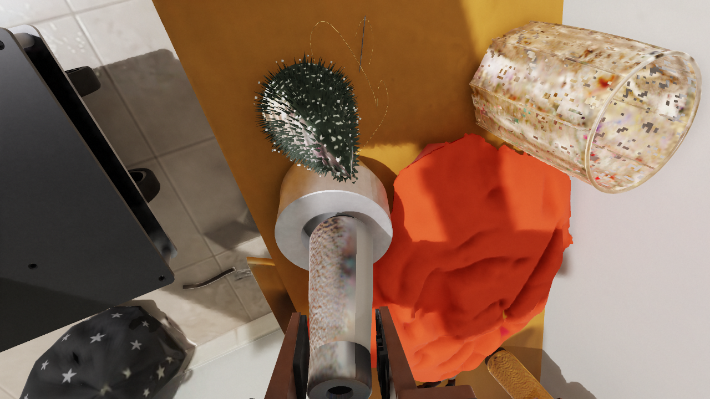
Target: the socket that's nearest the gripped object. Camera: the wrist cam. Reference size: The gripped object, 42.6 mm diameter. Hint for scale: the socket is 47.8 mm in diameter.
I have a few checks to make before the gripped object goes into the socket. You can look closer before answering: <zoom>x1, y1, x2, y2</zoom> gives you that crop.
<zoom>210, 39, 570, 399</zoom>
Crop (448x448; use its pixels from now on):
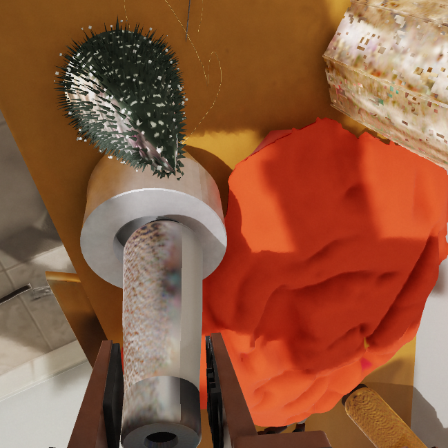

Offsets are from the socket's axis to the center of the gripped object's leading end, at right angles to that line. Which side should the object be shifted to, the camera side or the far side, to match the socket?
The far side, 10.1 mm.

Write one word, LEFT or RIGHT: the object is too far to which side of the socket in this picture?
RIGHT

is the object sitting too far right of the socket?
yes

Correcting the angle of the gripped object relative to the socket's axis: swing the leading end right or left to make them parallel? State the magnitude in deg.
Left, 1 degree

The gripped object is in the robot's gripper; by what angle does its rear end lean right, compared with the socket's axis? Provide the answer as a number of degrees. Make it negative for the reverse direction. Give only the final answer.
-1

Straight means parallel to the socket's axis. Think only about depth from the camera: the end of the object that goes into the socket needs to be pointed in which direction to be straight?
Toward the camera
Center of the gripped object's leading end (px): [163, 240]
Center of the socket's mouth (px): [154, 246]
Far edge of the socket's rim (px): [154, 274]
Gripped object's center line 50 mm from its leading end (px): [163, 311]
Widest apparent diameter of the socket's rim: 82 px
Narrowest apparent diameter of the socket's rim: 58 px

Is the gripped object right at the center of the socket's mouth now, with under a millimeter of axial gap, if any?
No
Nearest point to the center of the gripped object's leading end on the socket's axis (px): [154, 253]
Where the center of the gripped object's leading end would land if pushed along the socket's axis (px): [163, 234]
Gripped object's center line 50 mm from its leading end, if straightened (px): [164, 313]
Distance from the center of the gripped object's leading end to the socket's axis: 11.3 mm
